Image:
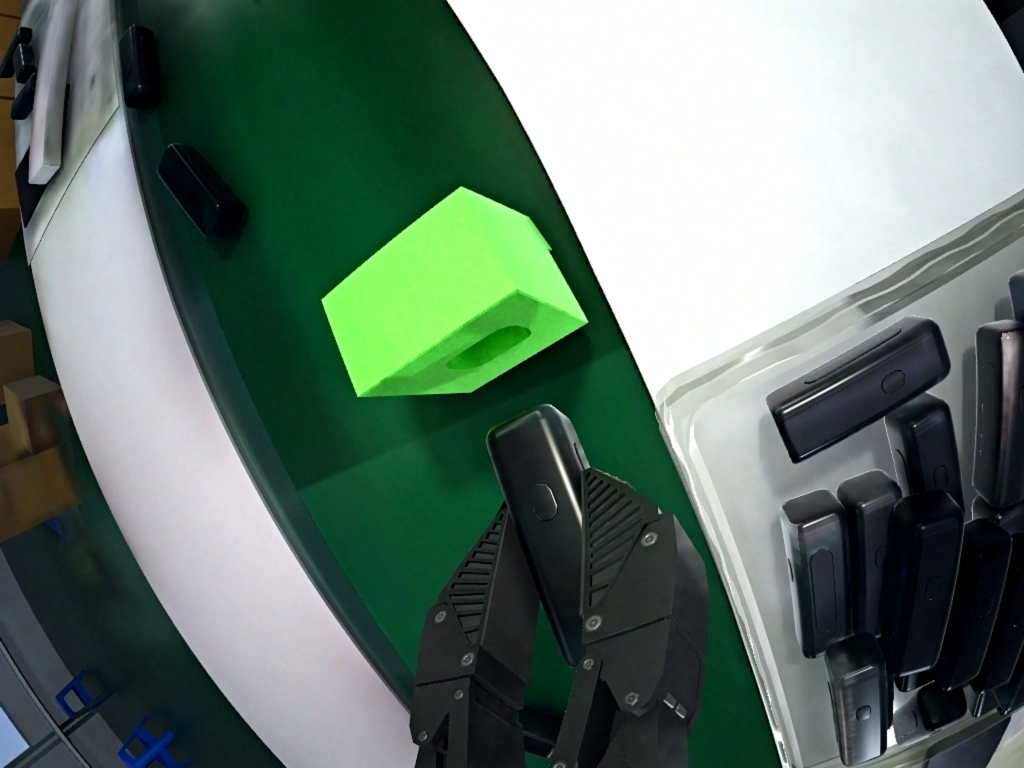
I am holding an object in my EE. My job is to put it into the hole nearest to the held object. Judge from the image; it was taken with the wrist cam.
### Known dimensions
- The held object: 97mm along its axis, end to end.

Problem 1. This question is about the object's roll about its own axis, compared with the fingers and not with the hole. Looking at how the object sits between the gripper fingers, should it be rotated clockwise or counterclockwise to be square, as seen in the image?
Counterclockwise
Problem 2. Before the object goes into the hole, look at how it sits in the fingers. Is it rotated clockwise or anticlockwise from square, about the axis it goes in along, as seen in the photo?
It's rotated clockwise from square.
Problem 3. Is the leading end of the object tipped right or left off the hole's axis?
Right
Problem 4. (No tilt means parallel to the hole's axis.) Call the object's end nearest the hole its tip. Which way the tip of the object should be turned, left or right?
It should be turned to the left.
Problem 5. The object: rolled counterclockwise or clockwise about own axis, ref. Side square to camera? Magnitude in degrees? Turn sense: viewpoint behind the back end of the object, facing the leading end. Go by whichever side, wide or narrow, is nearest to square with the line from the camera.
Counterclockwise, 15°
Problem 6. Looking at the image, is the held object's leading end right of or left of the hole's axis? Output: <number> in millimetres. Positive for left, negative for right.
-0.1
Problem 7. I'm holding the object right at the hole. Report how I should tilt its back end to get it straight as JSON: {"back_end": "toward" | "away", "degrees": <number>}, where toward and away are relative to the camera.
{"back_end": "away", "degrees": 14}
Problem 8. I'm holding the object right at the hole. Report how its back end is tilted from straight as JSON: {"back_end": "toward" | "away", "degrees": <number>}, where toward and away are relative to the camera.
{"back_end": "toward", "degrees": 14}
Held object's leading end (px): (526, 421)
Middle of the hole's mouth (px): (490, 348)
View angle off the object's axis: 70°
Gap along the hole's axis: 34.2 mm
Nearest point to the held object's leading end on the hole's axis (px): (525, 421)
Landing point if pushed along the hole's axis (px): (490, 348)
